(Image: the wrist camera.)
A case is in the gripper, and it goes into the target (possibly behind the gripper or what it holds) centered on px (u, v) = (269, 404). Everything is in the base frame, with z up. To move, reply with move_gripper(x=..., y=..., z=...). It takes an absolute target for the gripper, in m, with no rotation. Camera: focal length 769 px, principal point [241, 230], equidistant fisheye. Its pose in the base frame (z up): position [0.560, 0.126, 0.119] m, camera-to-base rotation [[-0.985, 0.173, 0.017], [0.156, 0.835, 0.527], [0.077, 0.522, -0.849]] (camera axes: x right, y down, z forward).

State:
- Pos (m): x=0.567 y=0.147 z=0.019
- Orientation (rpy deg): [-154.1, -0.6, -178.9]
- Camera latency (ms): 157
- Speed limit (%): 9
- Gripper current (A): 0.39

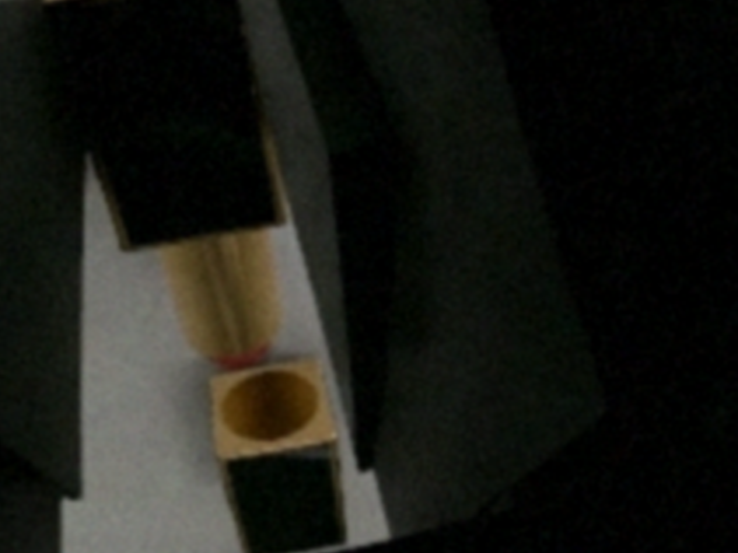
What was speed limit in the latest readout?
9%
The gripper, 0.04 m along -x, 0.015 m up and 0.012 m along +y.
move_gripper(x=0.527, y=0.159, z=0.034)
